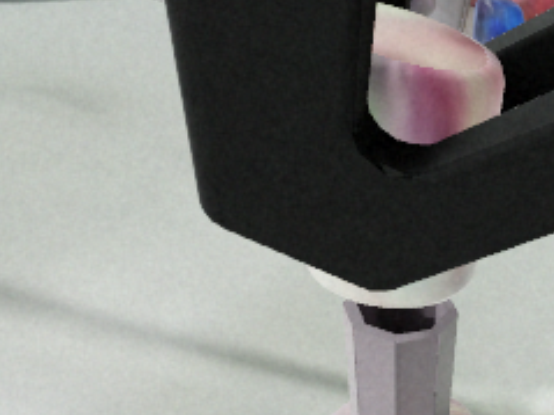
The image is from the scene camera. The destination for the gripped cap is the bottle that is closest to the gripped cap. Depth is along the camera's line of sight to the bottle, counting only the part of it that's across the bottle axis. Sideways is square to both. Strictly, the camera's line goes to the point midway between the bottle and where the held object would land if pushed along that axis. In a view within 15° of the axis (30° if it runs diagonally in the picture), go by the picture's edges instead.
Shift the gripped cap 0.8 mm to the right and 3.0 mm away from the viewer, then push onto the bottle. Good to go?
Yes. It's already straight, so go ahead.
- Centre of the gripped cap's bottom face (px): x=395, y=264
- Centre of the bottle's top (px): x=403, y=308
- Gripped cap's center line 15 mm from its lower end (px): x=400, y=146
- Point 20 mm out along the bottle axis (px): x=404, y=172
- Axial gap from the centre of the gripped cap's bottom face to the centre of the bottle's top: 9.5 mm
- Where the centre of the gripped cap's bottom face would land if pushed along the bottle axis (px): x=395, y=324
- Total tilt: 2 degrees
